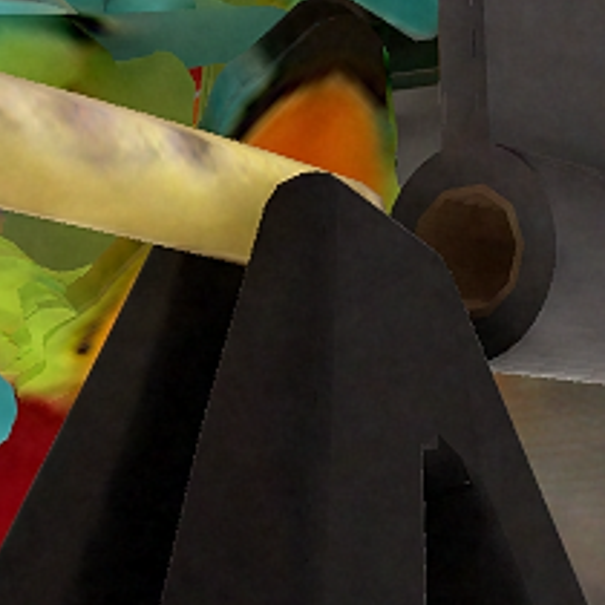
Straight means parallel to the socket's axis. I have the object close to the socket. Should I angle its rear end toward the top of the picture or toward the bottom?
Bottom

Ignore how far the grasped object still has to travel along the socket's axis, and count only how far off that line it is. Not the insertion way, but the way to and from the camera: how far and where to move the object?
2 mm closer to the camera

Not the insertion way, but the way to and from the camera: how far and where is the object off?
2 mm too far from the camera
